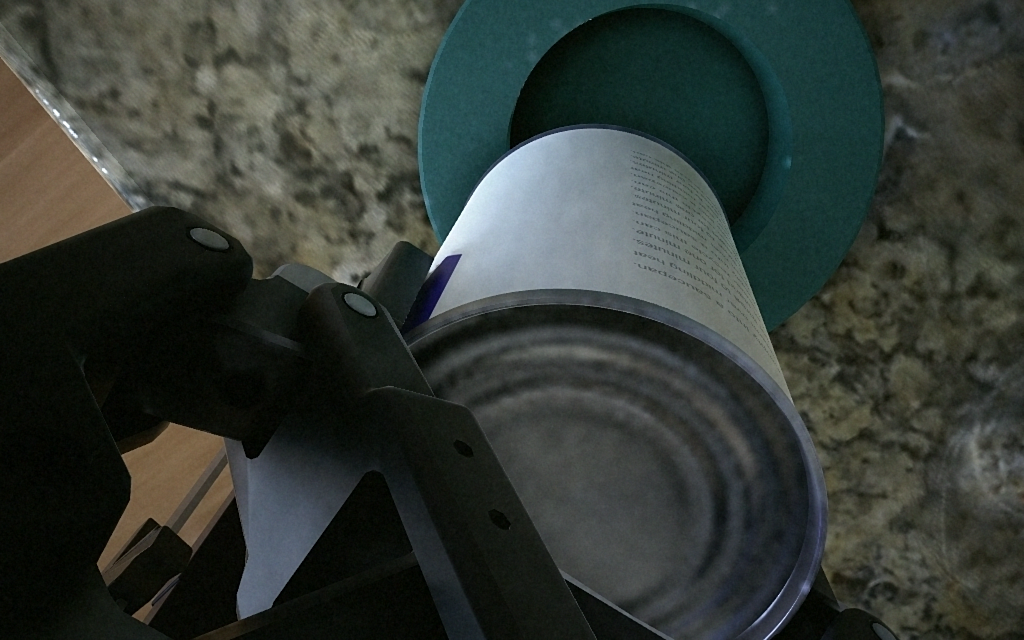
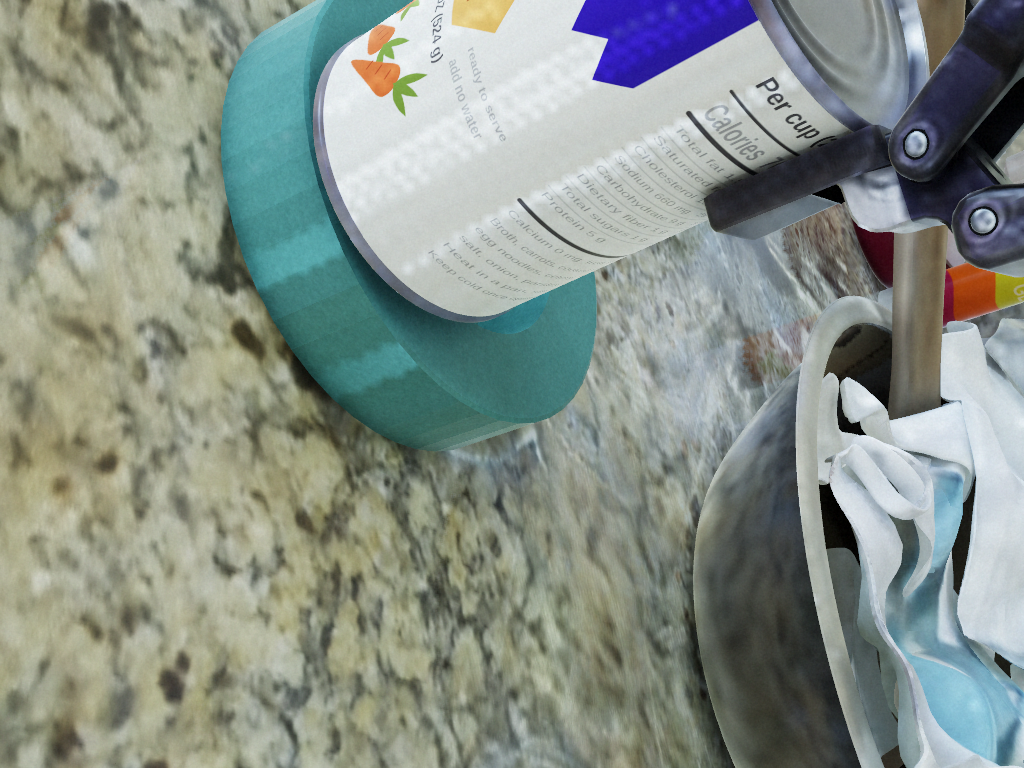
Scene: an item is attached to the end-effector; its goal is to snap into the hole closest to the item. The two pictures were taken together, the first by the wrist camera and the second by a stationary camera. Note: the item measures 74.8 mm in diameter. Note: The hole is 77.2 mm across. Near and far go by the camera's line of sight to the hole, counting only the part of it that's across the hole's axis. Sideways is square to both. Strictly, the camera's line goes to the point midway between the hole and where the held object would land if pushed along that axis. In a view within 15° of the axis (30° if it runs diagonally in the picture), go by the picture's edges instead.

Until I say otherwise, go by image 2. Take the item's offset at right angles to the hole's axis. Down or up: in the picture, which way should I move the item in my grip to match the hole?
down
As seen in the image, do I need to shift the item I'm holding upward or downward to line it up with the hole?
downward
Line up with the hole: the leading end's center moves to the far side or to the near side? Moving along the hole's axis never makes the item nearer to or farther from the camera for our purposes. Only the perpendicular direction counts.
far side
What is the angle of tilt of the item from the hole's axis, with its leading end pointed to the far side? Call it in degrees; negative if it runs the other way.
7
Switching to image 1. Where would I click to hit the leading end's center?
x=591, y=262
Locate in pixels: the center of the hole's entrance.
x=647, y=155
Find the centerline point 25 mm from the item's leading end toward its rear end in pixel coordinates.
x=587, y=298
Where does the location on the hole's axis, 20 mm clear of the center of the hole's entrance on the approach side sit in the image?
x=656, y=165
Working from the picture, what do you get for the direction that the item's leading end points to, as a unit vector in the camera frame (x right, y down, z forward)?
[0.12, -0.42, 0.90]
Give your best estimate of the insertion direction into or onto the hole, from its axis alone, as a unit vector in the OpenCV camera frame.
[0.04, -0.32, 0.95]
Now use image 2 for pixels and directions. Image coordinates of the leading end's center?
x=432, y=177
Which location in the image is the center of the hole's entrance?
x=470, y=196
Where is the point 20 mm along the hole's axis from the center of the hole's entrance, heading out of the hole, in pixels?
x=531, y=168
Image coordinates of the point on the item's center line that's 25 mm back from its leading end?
x=506, y=135
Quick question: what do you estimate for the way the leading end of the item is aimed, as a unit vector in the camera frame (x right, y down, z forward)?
[-0.73, 0.29, 0.62]
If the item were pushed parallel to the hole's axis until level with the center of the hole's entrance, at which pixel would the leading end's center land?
x=401, y=191
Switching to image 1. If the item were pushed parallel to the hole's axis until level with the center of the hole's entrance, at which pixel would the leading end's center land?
x=589, y=253
